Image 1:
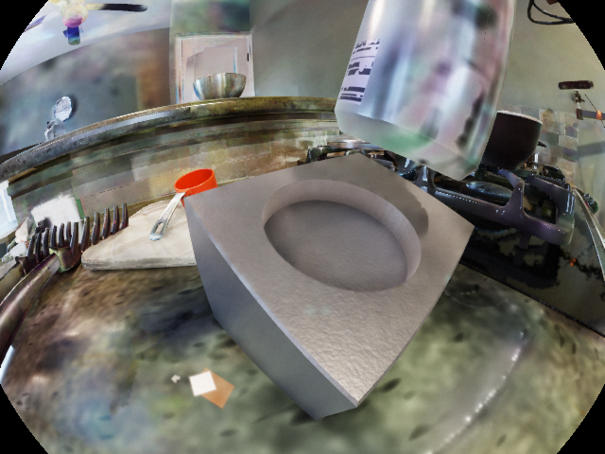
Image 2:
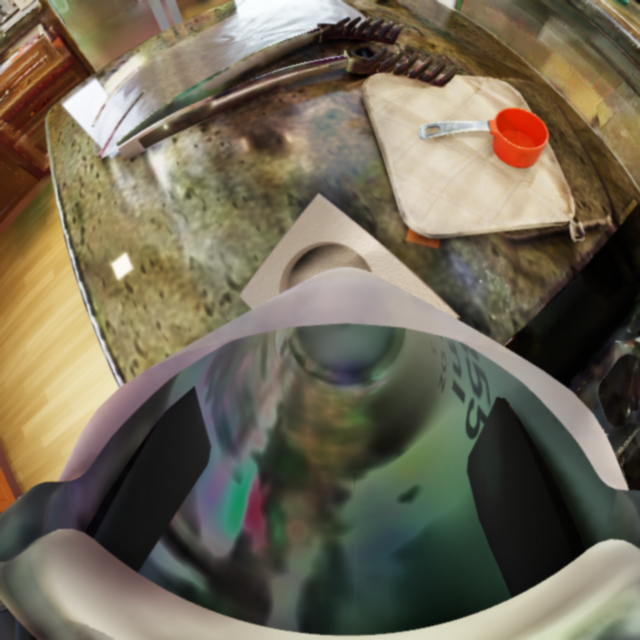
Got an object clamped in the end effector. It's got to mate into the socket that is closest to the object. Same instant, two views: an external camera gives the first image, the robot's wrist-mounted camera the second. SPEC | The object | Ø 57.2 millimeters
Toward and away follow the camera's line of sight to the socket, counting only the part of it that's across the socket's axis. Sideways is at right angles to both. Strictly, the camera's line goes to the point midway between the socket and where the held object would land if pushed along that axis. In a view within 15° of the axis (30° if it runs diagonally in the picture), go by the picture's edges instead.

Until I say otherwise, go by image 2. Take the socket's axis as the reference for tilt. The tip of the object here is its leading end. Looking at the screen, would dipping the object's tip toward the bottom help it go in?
Yes

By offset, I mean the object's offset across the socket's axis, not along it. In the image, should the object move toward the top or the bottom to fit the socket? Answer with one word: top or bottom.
top

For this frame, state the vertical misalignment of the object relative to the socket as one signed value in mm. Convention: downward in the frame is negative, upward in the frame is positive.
-16 mm

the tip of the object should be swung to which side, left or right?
right

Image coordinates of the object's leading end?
(345, 325)

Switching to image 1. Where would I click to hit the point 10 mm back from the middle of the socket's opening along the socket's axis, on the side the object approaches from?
(354, 198)

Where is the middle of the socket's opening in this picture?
(346, 221)

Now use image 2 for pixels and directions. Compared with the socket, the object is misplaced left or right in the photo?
Right

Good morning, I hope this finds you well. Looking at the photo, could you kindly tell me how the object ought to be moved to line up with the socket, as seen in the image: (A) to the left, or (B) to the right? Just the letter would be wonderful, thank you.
A

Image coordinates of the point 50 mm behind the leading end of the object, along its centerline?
(345, 354)

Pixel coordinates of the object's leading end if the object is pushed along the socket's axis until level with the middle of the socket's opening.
(355, 320)

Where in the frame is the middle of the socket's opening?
(325, 292)

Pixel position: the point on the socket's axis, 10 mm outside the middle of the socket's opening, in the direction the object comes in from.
(320, 292)

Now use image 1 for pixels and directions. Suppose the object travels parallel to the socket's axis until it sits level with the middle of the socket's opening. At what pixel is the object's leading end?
(380, 204)

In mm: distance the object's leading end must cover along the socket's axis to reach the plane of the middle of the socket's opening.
24 mm

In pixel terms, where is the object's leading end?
(400, 153)
